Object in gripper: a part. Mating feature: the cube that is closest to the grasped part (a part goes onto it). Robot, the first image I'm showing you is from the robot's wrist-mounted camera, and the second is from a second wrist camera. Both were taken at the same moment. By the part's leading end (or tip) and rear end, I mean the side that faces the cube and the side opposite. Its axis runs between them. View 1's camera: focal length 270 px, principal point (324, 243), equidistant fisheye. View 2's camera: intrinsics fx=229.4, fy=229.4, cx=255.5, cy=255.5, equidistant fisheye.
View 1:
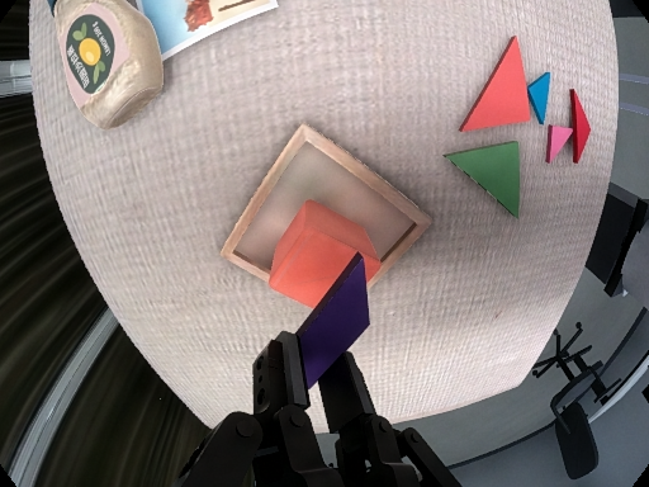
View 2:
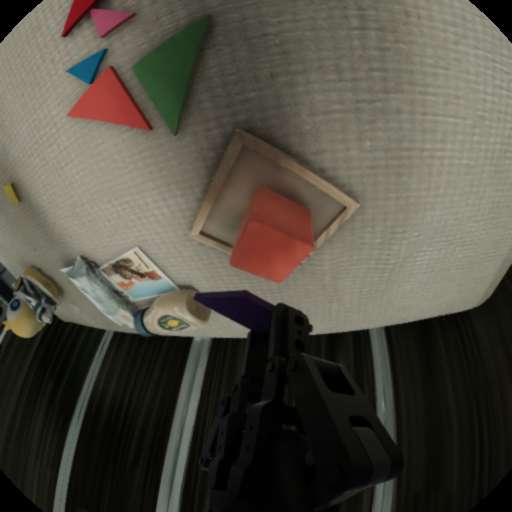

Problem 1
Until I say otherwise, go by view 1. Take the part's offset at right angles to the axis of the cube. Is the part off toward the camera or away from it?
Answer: toward

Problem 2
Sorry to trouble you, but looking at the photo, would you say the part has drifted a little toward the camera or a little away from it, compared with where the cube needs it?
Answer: toward

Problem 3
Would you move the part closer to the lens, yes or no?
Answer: No

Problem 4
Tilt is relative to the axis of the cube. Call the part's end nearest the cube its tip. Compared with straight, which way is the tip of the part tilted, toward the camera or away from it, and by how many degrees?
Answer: Away from the camera, 3°

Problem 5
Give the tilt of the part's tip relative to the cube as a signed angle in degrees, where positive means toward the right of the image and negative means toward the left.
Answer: -12°
